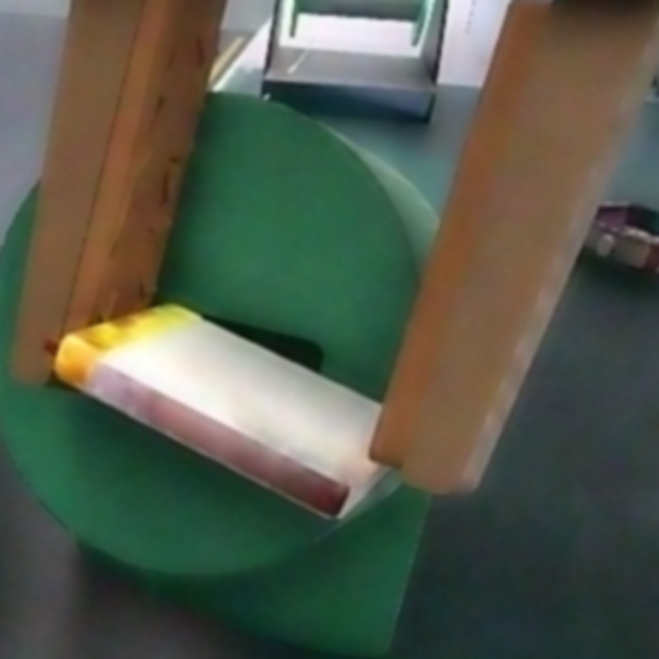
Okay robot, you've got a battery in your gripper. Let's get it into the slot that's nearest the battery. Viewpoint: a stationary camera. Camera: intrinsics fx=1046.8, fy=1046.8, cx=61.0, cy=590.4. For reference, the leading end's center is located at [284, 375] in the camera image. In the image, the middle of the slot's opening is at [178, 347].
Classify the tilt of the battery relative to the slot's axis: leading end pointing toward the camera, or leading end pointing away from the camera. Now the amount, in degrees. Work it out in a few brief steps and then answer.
Leading end at [284, 375]
20 mm back along its center line: [197, 435]
If it were straight, that would be at [207, 384]
The difference has a component of 13.7 px away from the camera
At about 11.59 px/mm, that's 13.7 / 11.59 = 1.2 mm
Its tail end leans asin(1.2 / 20) = 3° that way, so its leading end points toward the camera
Answer: Toward, 3 deg
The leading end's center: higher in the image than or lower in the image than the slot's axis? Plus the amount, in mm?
Lower, 3.4 mm
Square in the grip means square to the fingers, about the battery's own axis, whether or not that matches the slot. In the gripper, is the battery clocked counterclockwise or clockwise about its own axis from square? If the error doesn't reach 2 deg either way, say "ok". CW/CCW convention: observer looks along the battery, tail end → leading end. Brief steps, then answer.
Across its leading end, its midline runs from [164, 317] to [415, 437]
Square in the fingers, that would run from [158, 344] to [426, 409]
So it's rolled about 12° clockwise
Answer: Clockwise
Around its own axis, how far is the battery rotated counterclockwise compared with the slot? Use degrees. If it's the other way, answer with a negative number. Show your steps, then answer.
Across its leading end, its midline runs from [164, 317] to [415, 437]
Matched to the slot, that would run from [158, 343] to [425, 410]
So it's rolled about 12° clockwise
Answer: -12
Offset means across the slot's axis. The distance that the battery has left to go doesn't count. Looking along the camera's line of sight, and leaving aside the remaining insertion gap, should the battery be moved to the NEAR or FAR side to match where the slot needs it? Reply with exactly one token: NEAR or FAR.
FAR
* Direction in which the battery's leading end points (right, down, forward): [0.52, -0.40, 0.76]
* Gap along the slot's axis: 2.4 mm
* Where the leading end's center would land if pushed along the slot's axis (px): [292, 374]
